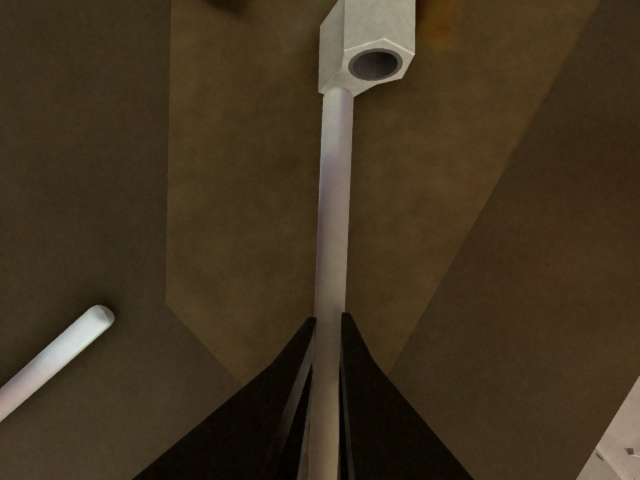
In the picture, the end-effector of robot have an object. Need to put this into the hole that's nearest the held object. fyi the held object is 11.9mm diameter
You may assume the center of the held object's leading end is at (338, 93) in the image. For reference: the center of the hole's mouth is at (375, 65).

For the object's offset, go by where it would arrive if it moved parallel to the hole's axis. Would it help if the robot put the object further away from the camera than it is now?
No
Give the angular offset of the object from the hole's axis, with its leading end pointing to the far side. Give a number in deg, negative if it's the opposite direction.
5
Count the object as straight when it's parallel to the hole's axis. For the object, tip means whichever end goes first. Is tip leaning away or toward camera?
away
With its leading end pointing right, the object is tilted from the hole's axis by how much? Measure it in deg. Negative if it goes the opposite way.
1
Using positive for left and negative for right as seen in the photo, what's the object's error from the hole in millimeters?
+14 mm
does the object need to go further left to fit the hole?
no
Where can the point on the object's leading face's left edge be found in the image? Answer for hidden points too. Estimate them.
(324, 93)
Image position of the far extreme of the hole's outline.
(373, 78)
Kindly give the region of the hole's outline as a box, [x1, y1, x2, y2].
[352, 51, 397, 78]
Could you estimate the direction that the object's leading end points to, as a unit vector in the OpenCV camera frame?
[0.05, -0.99, 0.14]
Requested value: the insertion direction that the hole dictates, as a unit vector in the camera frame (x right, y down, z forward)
[0.03, -1.00, 0.06]
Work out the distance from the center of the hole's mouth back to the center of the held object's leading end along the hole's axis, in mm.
9 mm
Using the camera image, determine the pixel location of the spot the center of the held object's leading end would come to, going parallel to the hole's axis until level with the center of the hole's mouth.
(339, 71)
